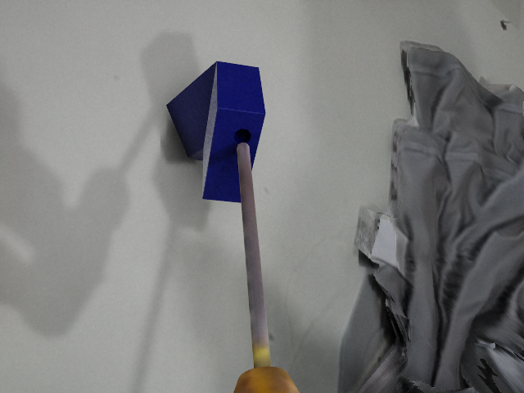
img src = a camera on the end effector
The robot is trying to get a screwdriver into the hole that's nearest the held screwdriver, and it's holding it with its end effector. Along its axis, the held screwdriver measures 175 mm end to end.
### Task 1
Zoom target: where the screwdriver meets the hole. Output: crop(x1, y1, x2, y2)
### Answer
crop(190, 110, 290, 210)
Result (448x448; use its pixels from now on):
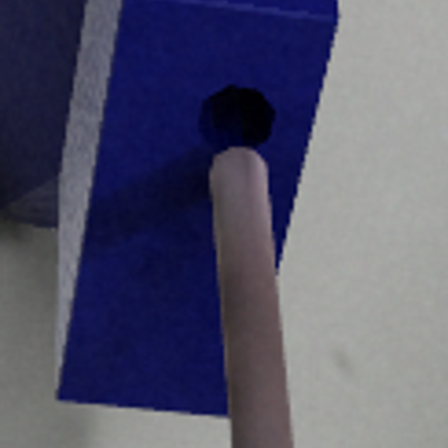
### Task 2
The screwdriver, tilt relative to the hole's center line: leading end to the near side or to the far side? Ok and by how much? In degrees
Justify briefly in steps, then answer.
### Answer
If it were straight, the screwdriver would be seen about 37° from end-on
It's seen about 43° from end-on
Its rear end leans 43 - 37 = 6° to the far side, so its leading end points to the near side
Final answer: 6° to the near side
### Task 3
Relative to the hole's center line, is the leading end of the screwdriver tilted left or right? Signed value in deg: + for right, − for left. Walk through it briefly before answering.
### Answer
Leading end at (237, 168)
20 mm back along its center line: (251, 342)
If it were straight, that would be at (249, 323)
The difference has a component of 0.4 px right
At about 12.92 px/mm, that's 0.4 / 12.92 = 0.0 mm
Its rear end leans asin(0.0 / 20) = 0° that way
Final answer: 0
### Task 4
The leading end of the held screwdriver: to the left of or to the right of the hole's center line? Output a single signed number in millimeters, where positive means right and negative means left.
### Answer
-0.2
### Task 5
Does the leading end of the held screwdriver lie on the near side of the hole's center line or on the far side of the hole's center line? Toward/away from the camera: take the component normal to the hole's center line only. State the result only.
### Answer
far side
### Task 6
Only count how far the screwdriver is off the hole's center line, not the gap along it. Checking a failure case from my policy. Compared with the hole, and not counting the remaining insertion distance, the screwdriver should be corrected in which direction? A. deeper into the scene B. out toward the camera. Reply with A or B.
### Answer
B
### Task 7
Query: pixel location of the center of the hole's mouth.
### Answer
(236, 120)
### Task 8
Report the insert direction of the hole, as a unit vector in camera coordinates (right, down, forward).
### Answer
[-0.08, -0.67, 0.74]
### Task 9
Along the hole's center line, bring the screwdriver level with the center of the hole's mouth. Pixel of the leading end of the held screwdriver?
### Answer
(236, 151)
